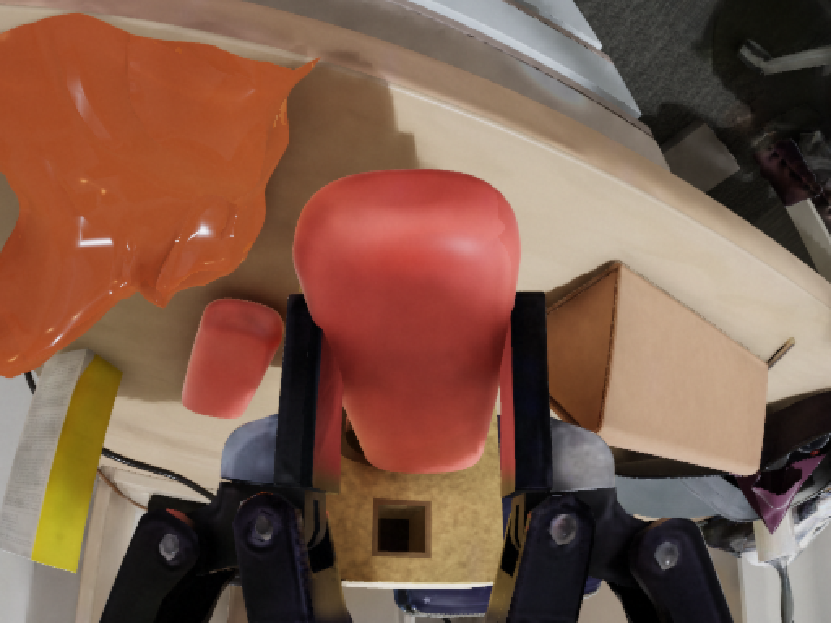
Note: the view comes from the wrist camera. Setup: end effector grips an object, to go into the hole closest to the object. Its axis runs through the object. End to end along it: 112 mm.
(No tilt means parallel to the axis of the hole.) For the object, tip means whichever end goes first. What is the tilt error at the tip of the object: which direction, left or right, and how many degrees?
Right, 15°
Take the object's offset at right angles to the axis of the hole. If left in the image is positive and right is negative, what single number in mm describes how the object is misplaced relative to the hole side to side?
-5 mm
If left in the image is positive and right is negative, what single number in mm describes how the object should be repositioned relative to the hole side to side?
+5 mm
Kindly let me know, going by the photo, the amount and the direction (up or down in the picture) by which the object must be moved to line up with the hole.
Up, 6 mm
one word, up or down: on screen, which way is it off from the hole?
down
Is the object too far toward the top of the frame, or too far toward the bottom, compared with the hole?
Too far toward the bottom
